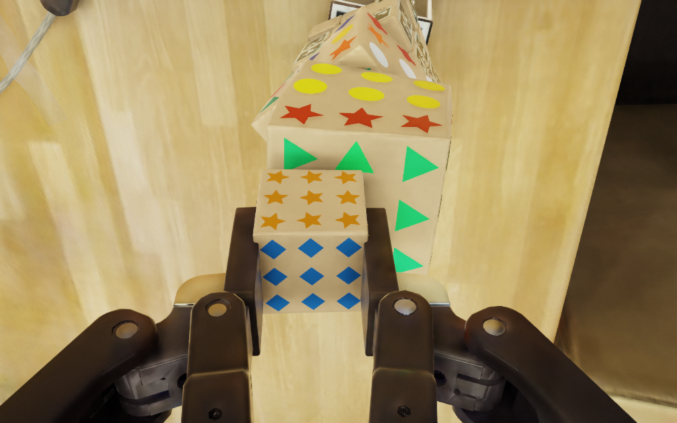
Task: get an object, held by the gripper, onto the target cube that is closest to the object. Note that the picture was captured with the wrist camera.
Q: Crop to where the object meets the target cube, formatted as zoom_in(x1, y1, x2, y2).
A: zoom_in(40, 10, 450, 420)
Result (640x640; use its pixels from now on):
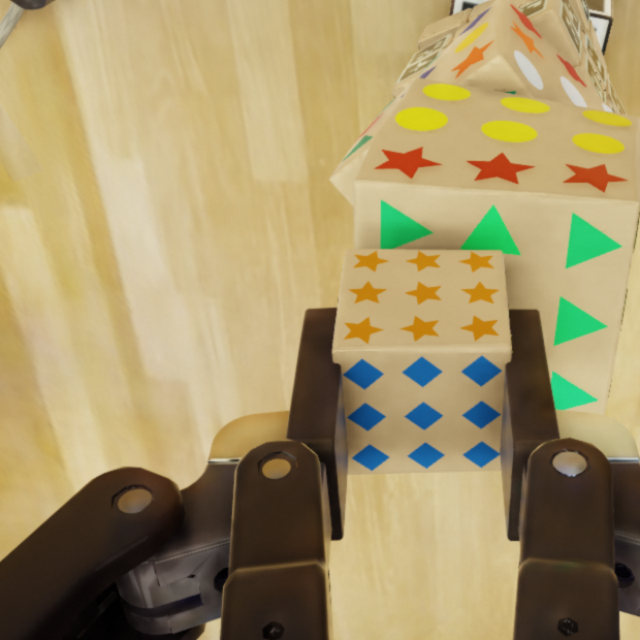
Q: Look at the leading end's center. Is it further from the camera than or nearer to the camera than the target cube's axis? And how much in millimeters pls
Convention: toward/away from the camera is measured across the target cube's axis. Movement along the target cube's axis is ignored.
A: Nearer, 2 mm
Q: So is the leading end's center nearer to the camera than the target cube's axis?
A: Yes
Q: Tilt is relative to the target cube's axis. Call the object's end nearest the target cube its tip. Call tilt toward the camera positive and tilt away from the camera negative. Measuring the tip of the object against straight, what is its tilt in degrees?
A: +3°
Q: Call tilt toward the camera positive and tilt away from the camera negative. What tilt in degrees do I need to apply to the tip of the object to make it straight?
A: -3°
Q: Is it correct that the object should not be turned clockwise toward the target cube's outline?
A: No
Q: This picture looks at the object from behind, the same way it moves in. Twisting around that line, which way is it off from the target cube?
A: Counterclockwise.
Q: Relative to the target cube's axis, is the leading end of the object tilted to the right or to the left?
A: Left
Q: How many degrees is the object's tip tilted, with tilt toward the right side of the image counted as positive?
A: -10°
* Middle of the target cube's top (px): (484, 314)
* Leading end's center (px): (424, 309)
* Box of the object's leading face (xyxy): [344, 246, 503, 367]
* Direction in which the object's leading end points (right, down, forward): [-0.03, -0.61, 0.79]
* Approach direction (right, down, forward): [0.13, -0.53, 0.83]
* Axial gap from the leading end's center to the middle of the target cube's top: 6 mm
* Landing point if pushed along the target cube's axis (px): (429, 293)
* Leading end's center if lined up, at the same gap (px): (481, 331)
